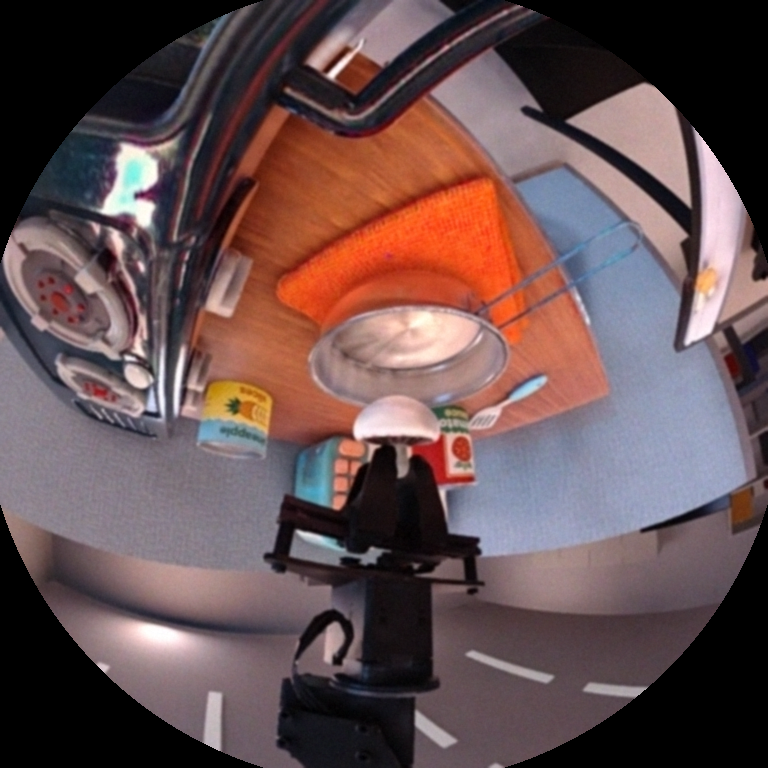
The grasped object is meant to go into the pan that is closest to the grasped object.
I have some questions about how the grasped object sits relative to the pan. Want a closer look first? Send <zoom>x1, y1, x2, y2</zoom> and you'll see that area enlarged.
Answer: <zoom>200, 220, 520, 540</zoom>
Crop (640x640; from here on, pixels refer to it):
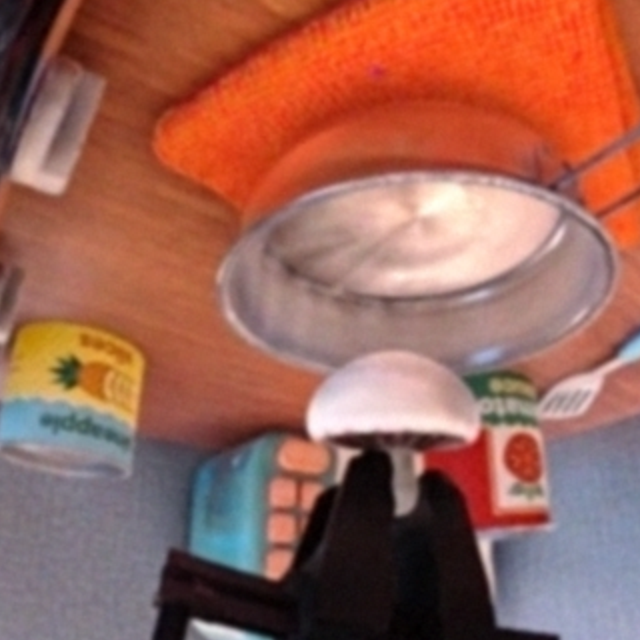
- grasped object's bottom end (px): (394, 353)
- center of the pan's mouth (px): (416, 309)
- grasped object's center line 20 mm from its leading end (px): (393, 427)
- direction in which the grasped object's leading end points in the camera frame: [0.02, -0.94, 0.33]
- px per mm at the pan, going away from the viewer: 1.9
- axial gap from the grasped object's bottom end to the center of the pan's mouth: 4.6 mm
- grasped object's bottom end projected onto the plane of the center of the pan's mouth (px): (393, 338)
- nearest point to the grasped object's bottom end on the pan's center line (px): (417, 326)

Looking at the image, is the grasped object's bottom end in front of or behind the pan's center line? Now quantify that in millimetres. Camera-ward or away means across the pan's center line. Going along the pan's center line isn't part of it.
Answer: behind, 16.2 mm

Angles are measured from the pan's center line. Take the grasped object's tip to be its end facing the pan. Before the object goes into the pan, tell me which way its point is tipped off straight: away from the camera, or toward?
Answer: Toward

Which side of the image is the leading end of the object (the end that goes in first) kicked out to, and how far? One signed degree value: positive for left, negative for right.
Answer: -3.0°

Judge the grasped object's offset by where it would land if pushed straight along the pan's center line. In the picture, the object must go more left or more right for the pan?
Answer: More right
